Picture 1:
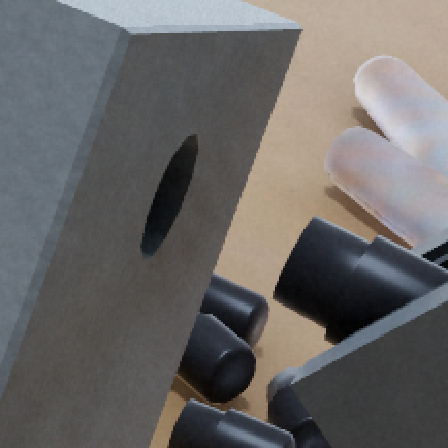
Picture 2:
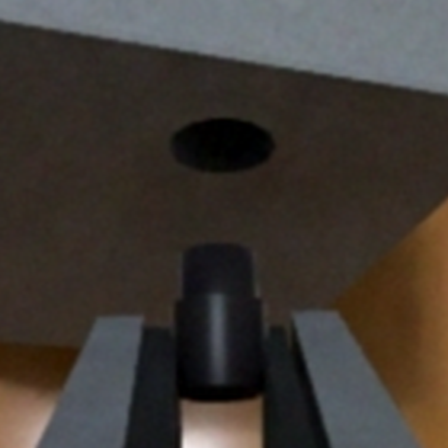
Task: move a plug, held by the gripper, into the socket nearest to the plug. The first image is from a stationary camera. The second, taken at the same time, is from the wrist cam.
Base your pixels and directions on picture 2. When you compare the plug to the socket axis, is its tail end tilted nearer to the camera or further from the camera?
Further

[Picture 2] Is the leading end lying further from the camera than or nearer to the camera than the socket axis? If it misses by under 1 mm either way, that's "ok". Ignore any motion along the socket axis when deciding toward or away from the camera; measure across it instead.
ok
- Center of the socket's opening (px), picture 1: [170, 196]
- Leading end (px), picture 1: [294, 257]
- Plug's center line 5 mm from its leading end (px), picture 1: [358, 290]
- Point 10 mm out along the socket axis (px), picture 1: [300, 249]
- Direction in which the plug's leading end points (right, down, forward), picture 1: [-0.88, -0.45, 0.16]
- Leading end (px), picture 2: [217, 254]
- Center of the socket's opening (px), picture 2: [222, 147]
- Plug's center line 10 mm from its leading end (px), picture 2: [220, 369]
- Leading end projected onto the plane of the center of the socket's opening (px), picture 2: [216, 150]
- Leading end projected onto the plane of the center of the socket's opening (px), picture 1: [165, 204]
